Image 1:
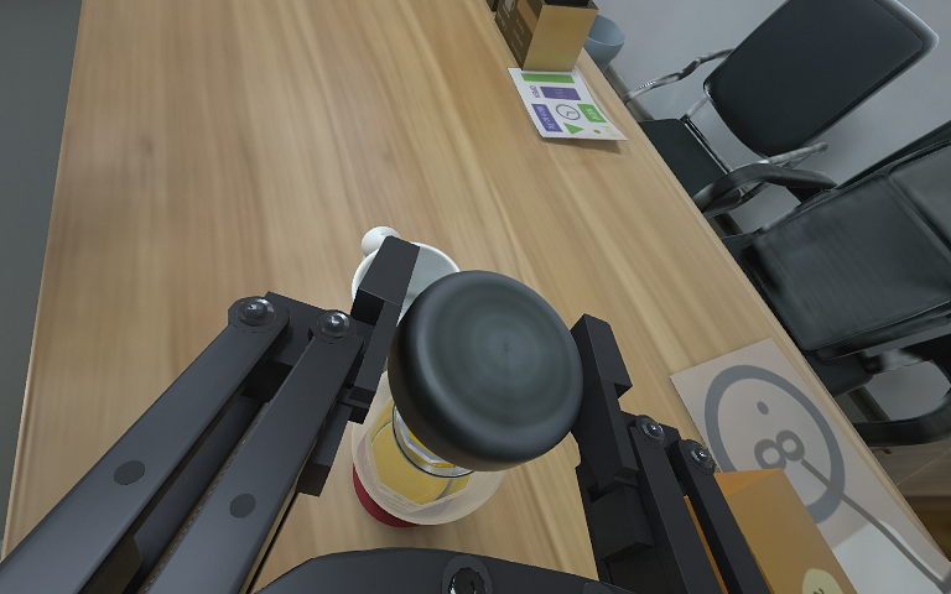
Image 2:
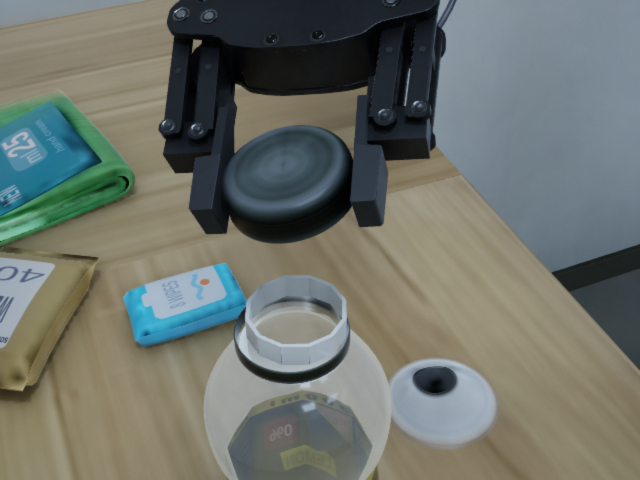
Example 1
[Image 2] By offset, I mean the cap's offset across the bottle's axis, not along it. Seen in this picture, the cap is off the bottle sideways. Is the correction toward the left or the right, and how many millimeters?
Toward the left, 0.9 mm
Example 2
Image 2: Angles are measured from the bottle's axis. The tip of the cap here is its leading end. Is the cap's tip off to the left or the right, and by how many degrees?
The right, 13°
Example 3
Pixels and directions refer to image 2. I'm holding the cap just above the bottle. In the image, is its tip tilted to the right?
Yes
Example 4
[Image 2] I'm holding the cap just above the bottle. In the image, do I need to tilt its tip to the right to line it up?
No
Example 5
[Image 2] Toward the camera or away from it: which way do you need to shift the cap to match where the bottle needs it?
Toward
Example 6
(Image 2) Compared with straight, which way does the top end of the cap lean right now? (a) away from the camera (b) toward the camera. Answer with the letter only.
b
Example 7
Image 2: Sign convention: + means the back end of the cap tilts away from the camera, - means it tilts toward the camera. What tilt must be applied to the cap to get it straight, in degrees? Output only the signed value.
+5
